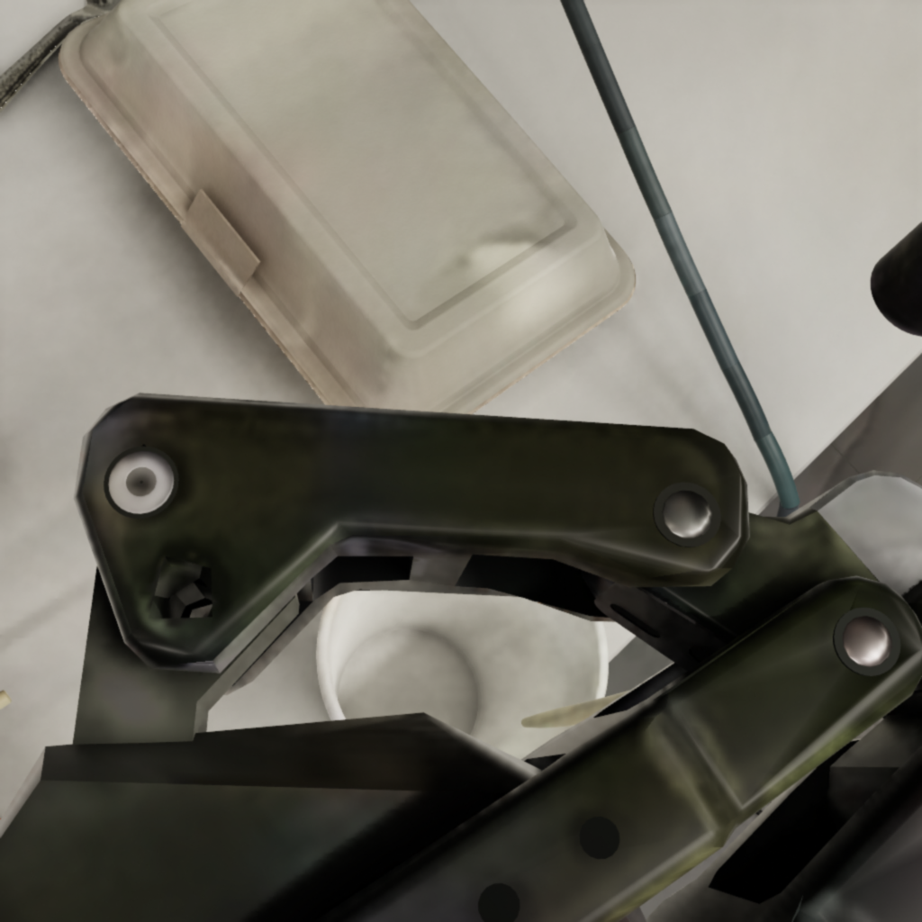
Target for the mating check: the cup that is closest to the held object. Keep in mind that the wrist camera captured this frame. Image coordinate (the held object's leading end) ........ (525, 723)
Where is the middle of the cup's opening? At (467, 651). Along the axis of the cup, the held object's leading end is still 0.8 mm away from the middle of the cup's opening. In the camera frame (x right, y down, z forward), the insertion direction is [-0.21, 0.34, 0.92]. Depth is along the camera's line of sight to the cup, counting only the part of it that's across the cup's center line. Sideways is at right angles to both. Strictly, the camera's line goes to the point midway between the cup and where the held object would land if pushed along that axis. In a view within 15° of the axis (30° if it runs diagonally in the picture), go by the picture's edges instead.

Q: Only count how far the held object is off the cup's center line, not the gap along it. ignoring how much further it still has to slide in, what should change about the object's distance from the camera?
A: make it closer
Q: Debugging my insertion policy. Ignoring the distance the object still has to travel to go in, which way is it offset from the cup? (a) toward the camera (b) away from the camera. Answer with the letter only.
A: b
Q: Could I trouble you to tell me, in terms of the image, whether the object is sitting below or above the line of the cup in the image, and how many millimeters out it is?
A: Below, 26.5 mm
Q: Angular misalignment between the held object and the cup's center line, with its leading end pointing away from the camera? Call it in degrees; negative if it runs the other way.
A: 0
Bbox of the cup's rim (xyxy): [329, 519, 599, 795]
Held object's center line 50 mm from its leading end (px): (581, 704)
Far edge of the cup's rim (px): (579, 588)
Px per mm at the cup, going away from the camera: 3.2
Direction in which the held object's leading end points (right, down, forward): [-0.22, 0.33, 0.92]
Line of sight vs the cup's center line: 16°
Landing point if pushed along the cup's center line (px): (524, 723)
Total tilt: 1°
